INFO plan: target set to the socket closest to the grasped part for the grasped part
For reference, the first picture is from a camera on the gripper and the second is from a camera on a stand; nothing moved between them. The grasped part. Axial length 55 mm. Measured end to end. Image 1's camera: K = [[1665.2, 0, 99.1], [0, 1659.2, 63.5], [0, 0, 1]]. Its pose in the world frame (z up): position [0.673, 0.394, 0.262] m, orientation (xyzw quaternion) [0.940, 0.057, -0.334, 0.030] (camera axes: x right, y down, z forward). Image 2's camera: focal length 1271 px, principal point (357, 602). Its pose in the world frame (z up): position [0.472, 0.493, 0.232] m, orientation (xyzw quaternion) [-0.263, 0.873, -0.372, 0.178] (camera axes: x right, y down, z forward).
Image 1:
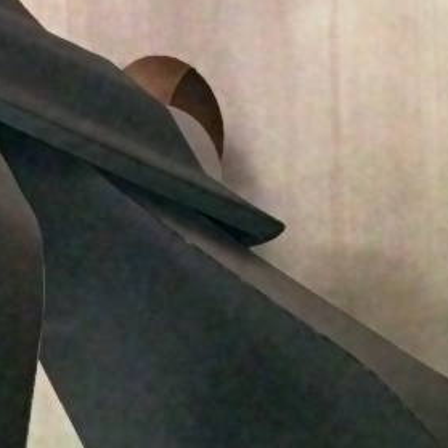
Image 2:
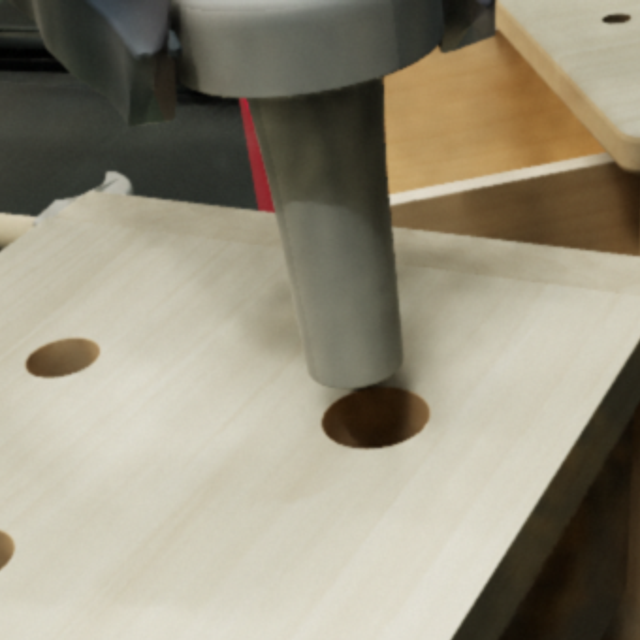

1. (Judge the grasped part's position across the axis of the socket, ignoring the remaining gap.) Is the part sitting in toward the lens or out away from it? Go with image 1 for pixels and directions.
in

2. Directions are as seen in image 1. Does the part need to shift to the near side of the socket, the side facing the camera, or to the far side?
far

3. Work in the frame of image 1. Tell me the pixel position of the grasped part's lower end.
(162, 178)

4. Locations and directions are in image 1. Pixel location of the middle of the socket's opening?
(158, 133)

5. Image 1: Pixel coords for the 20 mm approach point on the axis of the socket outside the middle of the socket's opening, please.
(27, 144)

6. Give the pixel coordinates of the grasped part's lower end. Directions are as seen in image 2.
(355, 364)

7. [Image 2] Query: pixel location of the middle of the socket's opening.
(375, 417)

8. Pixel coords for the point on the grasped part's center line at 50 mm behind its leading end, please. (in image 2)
(302, 7)

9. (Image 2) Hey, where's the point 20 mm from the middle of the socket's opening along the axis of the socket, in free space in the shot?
(360, 294)

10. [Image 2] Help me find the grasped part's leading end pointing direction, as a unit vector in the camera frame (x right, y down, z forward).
[0.13, 0.75, 0.64]

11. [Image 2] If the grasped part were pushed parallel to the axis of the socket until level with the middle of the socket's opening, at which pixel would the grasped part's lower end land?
(360, 397)

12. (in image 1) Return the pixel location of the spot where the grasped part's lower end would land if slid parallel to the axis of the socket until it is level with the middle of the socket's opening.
(197, 174)

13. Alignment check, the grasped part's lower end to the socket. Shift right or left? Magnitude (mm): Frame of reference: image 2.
Right, 1.9 mm

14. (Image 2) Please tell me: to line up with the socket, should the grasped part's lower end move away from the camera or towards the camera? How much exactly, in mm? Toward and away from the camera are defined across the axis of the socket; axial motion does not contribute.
Towards, 5.9 mm

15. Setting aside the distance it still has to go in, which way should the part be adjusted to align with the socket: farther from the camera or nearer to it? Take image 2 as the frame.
Nearer
